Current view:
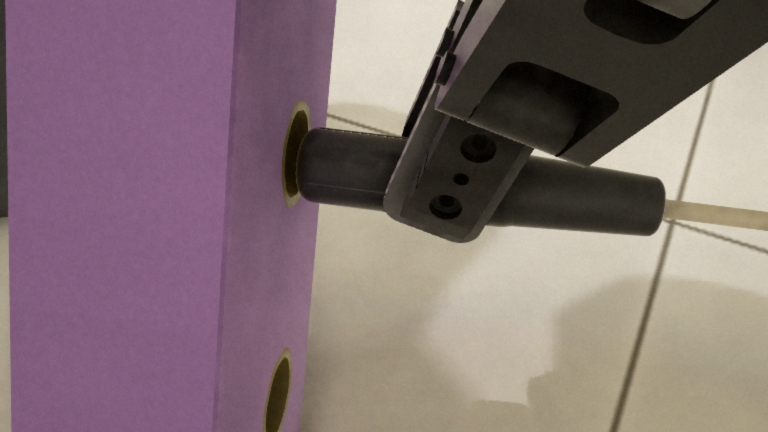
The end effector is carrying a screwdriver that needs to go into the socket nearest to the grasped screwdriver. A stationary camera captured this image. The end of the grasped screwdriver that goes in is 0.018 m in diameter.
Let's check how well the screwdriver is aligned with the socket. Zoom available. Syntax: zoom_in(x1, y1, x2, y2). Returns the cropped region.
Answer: zoom_in(200, 0, 560, 360)
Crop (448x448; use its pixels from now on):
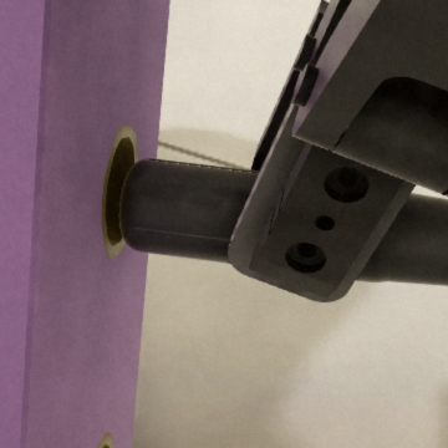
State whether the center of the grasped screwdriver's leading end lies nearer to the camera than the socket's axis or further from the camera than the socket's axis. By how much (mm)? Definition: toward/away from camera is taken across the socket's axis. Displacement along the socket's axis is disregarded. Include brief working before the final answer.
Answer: Leading end at [127, 202], socket at [121, 191]
Gap along the axis ≈ 0.8 mm
Pushed straight in, it lands at [123, 202]
Its miss has a component of 3.4 px further from the camera
Scale that way ≈ 1.28 px/mm
Offset = 3.4 / 1.28 = 2.7 mm
Answer: 2.7 mm further
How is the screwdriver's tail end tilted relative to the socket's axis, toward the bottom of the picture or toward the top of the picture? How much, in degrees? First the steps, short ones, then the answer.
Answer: Leading end at [127, 202]
50 mm back along its center line: [391, 235]
If it were straight, that would be at [391, 236]
The difference has a component of 0.2 px toward the top of the picture
At about 5.45 px/mm, that's 0.2 / 5.45 = 0.0 mm
Its tail end leans asin(0.0 / 50) = 0° that way
Answer: 0°
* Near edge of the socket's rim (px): [106, 189]
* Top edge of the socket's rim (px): [127, 136]
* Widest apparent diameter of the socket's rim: 109 px
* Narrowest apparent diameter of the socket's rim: 27 px
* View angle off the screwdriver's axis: 76°
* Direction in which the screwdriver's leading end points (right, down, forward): [-0.98, -0.13, 0.12]
